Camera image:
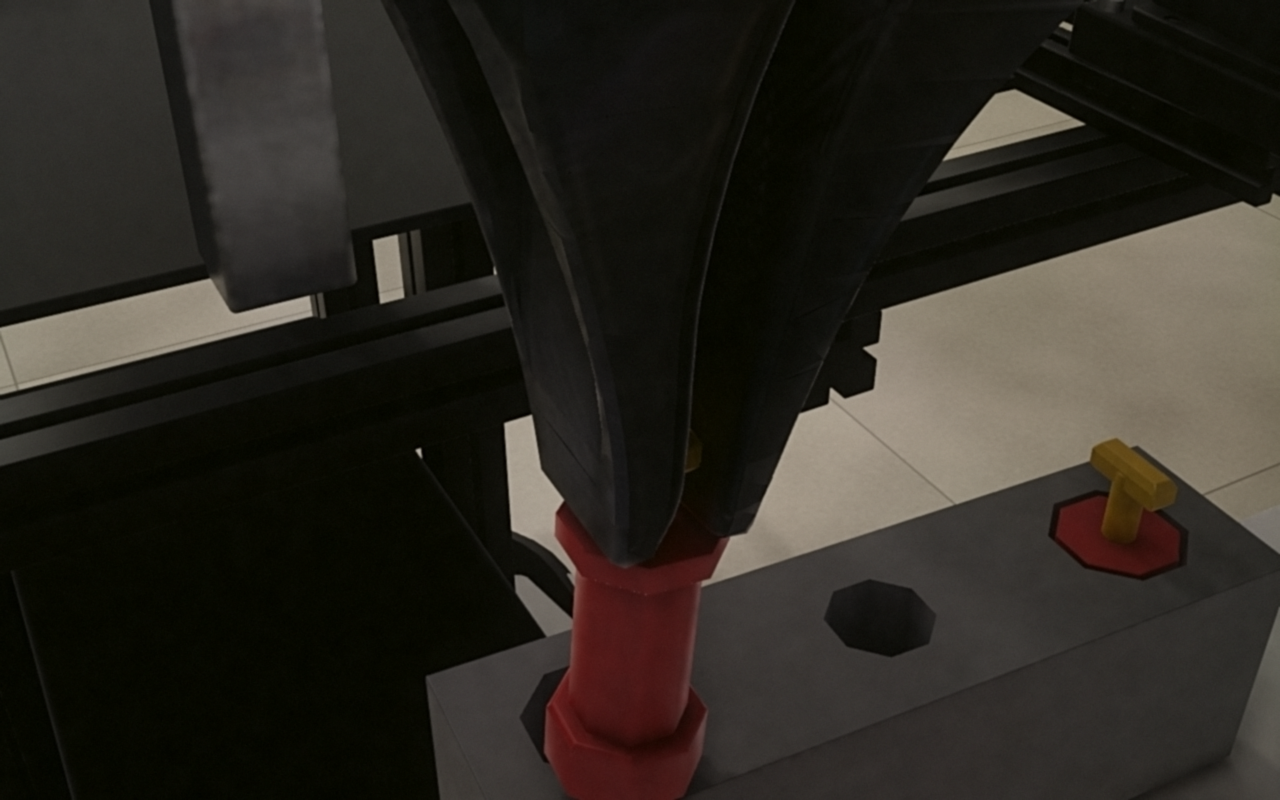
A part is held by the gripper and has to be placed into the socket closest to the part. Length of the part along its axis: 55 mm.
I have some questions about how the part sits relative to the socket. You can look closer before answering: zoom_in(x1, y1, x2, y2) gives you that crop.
zoom_in(470, 370, 900, 800)
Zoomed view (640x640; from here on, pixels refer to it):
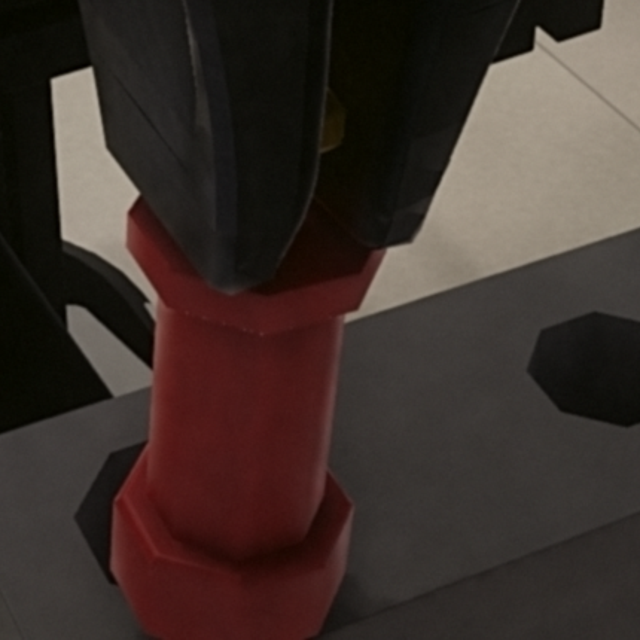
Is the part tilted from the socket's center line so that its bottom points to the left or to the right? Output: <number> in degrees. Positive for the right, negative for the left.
-4
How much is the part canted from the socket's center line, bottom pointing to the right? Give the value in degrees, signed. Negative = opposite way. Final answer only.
-4
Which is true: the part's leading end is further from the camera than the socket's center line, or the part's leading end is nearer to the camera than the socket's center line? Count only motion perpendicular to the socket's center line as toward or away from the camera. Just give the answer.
nearer
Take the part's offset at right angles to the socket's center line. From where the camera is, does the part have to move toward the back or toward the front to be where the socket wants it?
back
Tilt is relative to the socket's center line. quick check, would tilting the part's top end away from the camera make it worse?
yes
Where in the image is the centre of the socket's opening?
[197, 512]
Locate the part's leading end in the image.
[227, 578]
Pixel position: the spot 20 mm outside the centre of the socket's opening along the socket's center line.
[193, 353]
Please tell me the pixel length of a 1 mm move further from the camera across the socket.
7.9
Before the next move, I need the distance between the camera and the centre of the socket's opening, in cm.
20.3 cm
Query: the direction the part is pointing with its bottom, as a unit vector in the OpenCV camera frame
[-0.07, 0.84, 0.53]
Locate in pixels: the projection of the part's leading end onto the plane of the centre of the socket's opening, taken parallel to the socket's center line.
[228, 618]
